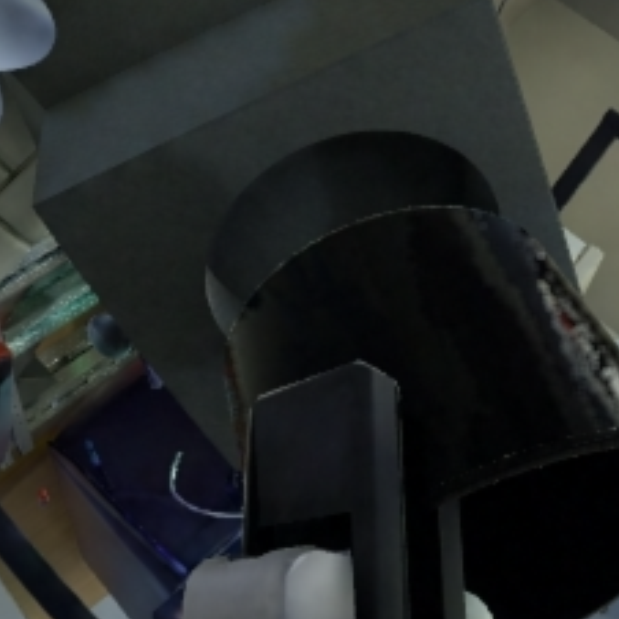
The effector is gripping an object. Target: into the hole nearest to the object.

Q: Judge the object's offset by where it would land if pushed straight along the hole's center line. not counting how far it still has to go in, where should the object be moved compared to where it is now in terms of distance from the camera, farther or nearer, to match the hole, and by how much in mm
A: farther, 7.9 mm
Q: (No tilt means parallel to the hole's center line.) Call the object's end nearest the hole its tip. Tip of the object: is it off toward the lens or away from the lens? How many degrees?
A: Toward the lens, 5°
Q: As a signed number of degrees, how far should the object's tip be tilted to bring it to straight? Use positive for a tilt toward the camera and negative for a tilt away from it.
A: -5°
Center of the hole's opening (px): (359, 267)
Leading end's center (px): (391, 334)
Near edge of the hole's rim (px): (305, 146)
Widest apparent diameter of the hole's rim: 306 px
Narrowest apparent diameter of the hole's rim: 236 px
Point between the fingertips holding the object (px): (352, 408)
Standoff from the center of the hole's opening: 33.7 mm
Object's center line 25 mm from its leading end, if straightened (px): (431, 419)
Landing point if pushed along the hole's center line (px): (350, 242)
